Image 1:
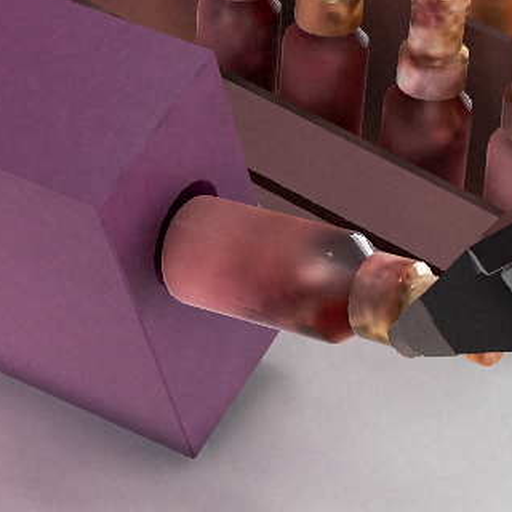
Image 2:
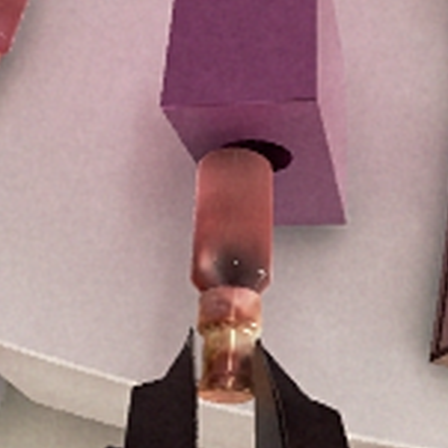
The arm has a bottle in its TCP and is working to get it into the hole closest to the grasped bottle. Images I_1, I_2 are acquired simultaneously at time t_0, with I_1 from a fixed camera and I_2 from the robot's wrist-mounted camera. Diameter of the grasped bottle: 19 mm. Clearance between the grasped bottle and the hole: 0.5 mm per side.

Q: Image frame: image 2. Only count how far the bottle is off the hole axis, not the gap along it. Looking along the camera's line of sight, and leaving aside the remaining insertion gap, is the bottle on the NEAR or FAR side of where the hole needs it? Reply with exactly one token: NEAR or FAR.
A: NEAR
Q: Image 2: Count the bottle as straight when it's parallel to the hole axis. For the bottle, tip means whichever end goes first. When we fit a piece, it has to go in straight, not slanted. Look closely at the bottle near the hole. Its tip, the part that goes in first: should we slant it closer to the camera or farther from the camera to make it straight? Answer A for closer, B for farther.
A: A
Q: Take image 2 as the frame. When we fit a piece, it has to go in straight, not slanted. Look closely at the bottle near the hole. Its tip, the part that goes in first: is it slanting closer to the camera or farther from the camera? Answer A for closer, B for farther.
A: B
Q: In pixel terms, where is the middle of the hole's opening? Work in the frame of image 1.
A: (187, 234)
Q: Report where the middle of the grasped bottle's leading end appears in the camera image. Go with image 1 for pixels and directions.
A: (188, 246)
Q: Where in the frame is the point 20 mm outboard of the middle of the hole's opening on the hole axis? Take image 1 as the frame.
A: (284, 272)
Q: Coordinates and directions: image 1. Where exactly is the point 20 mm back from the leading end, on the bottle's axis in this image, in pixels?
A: (287, 272)
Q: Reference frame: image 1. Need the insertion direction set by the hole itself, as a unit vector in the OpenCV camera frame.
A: [-0.86, -0.30, 0.42]
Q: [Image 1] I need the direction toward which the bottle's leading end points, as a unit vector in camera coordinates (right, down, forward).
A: [-0.86, -0.18, 0.48]
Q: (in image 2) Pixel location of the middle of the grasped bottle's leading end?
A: (235, 165)
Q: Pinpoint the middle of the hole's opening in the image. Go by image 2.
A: (254, 157)
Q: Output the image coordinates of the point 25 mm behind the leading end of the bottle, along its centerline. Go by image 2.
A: (231, 256)
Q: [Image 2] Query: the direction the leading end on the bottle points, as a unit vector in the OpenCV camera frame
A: [0.04, -0.82, 0.57]
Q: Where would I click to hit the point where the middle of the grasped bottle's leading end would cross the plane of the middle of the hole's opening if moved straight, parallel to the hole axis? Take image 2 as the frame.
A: (236, 152)
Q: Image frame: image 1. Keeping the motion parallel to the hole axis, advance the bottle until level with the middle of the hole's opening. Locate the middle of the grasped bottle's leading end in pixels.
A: (170, 239)
